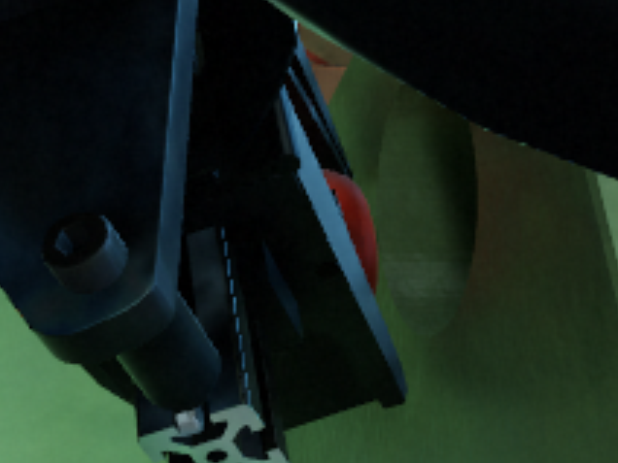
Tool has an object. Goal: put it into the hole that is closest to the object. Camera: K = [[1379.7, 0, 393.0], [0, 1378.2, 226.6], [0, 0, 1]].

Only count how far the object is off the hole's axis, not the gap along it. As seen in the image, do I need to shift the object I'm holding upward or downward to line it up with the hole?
upward

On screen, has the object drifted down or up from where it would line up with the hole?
Down

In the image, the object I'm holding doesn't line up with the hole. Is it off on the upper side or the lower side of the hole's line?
lower

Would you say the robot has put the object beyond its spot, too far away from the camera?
Yes

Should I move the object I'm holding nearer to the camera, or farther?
I should move it nearer.

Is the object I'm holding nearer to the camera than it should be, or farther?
It's farther than it should be.

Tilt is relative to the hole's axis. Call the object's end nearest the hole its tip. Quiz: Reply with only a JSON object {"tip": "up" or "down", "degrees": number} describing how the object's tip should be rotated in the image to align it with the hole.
{"tip": "down", "degrees": 8}

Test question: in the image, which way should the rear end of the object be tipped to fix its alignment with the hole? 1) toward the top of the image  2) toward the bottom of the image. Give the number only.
1

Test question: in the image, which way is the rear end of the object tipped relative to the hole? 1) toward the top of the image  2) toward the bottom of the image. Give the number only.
2

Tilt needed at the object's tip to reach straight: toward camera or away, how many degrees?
Away, 12°

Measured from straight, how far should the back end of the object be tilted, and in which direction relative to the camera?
12°, toward the camera

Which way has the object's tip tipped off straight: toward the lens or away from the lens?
Toward the lens, by 12°.
